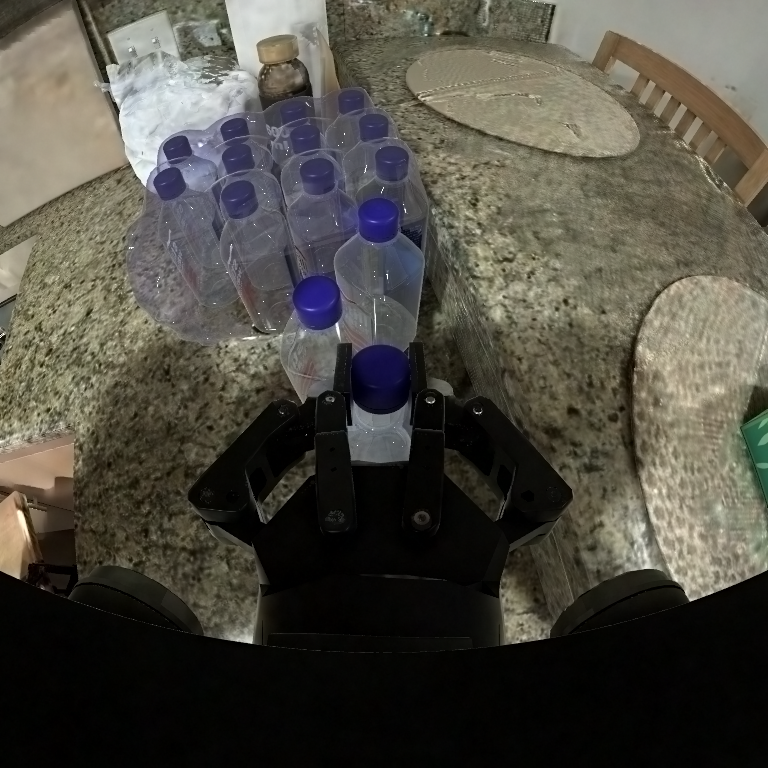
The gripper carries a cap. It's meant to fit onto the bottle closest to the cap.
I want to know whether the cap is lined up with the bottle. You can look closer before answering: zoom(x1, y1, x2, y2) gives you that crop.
zoom(340, 320, 450, 430)
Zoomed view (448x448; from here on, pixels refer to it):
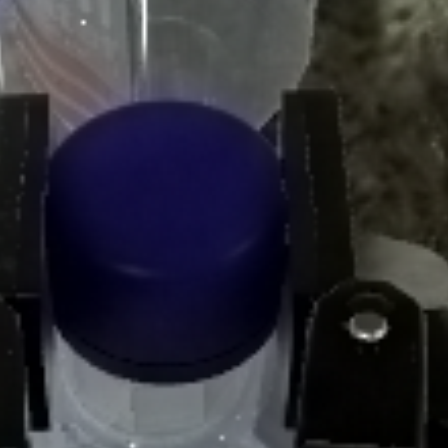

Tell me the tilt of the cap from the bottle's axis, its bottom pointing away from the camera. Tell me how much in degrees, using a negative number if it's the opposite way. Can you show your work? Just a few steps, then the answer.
Bottom at (167, 289)
20 mm back along its center line: (163, 178)
If it were straight, that would be at (165, 219)
The difference has a component of 44.0 px away from the camera
At about 8.03 px/mm, that's 44.0 / 8.03 = 5.5 mm
Its back end leans asin(5.5 / 20) = 16° that way, so its bottom points toward the camera
Final answer: -16
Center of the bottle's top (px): (153, 305)
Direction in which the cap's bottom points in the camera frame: [0.01, 0.64, 0.77]
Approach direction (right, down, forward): [0.00, 0.40, 0.91]
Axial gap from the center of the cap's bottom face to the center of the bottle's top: 6.2 mm
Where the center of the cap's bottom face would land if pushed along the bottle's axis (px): (167, 308)
